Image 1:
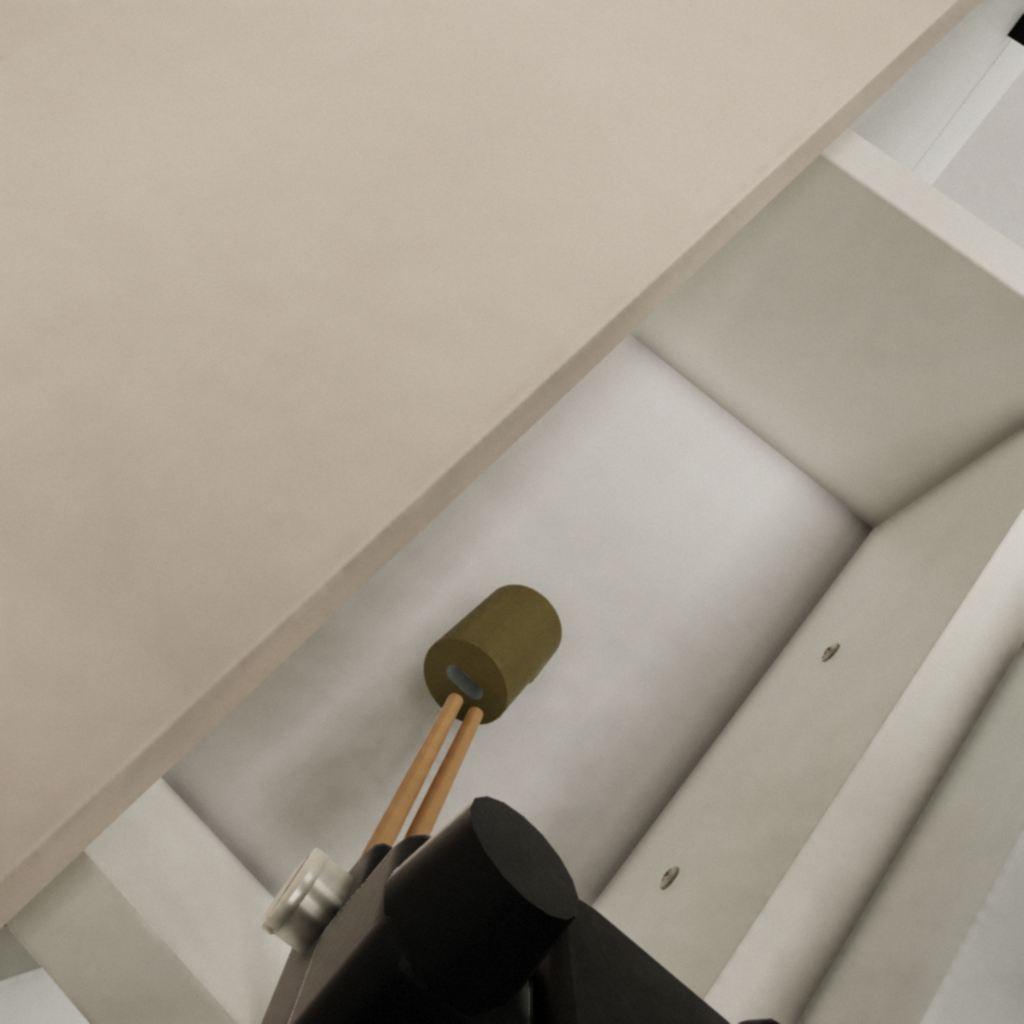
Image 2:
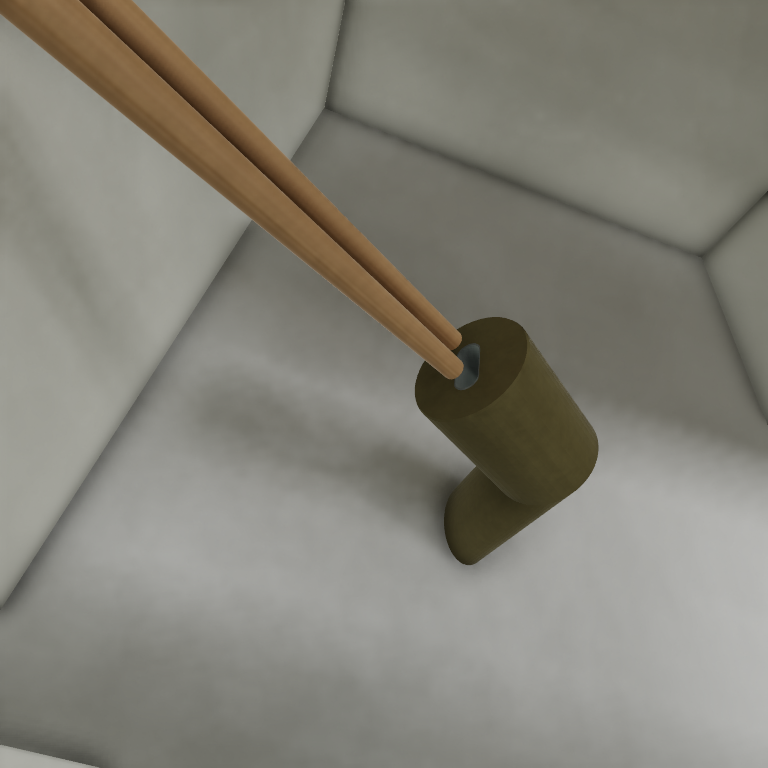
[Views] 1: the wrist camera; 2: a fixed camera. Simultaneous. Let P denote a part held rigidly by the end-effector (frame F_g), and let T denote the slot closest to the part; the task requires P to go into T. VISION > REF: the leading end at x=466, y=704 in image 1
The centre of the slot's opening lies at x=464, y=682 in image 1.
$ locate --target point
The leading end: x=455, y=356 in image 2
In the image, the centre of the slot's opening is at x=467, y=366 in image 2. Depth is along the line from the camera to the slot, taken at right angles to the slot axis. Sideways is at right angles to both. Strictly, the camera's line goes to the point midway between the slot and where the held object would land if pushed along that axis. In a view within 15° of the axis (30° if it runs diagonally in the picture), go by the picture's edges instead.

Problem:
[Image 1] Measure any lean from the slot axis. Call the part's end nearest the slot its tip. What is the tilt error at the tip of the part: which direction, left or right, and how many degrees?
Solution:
Left, 12°
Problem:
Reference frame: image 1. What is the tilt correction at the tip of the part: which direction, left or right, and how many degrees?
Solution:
Right, 12°
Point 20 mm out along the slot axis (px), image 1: x=430, y=716
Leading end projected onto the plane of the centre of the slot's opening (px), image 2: x=475, y=380
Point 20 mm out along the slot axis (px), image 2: x=419, y=310
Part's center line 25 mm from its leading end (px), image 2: x=387, y=294
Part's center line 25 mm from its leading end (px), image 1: x=438, y=761
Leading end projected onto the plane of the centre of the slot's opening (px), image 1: x=480, y=689
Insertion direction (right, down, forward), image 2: [0.60, 0.58, 0.55]
